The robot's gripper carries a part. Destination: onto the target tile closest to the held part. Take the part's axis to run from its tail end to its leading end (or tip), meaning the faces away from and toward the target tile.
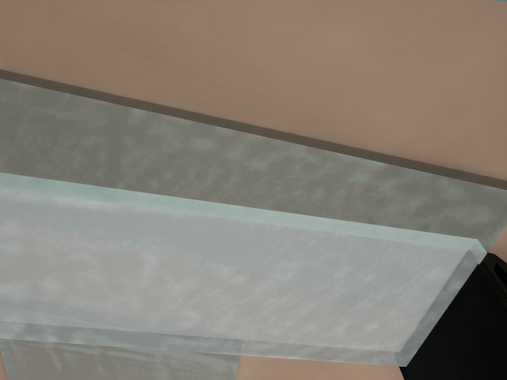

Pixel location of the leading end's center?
(198, 274)
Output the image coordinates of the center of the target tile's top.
(225, 204)
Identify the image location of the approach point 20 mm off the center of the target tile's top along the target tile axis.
(197, 297)
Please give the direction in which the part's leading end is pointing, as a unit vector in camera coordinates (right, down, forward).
[-0.10, -0.58, 0.81]
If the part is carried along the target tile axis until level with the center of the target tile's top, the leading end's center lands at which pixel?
(214, 222)
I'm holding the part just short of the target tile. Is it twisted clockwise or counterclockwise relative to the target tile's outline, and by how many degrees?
Clockwise, 4 degrees.
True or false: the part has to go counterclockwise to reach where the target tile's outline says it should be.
True.
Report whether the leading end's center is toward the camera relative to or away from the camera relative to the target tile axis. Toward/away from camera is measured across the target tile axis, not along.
Away
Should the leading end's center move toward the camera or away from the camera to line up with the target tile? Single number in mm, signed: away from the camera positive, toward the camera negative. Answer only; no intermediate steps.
-4
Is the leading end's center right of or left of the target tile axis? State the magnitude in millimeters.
Left, 1 mm
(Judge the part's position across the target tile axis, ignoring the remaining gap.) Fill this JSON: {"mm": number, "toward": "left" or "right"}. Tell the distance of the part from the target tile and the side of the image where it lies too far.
{"mm": 1, "toward": "left"}
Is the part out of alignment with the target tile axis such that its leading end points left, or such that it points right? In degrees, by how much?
Left, 13°
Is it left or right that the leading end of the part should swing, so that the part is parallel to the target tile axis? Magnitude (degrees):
Right, 13°
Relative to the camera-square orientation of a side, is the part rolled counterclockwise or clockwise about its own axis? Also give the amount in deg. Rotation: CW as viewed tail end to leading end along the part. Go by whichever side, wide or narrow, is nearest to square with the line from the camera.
Clockwise, 10°
